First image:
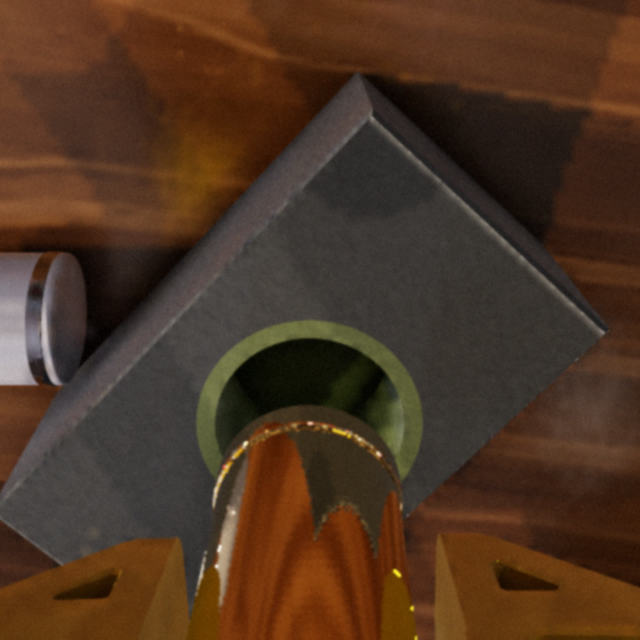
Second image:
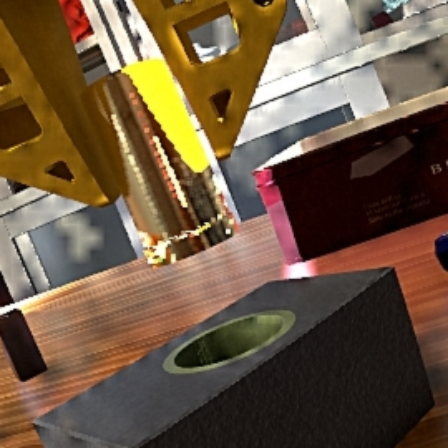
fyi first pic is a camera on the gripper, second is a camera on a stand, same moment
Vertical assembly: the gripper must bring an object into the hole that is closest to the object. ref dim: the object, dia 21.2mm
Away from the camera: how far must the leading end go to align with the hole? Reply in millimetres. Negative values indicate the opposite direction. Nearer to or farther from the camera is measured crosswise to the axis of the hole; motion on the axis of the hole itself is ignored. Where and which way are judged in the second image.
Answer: -3
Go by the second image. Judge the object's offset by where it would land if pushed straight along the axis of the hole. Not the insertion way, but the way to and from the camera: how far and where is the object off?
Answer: 3 mm too far from the camera
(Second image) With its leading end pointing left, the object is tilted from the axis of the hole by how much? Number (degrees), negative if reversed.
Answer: -1
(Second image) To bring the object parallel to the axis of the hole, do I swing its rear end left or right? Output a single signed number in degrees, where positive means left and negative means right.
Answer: -1
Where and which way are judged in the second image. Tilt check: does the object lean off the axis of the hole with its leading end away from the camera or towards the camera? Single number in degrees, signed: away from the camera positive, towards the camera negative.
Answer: -1
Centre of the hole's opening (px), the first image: [309, 425]
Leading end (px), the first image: [308, 488]
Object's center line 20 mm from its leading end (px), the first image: [305, 604]
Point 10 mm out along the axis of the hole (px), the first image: [309, 464]
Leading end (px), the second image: [195, 249]
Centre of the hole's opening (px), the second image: [228, 340]
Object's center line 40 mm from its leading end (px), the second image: [124, 82]
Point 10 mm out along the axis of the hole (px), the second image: [212, 299]
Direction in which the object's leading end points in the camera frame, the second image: [0.39, 0.91, 0.12]
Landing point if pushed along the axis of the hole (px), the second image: [229, 335]
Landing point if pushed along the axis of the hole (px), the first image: [308, 402]
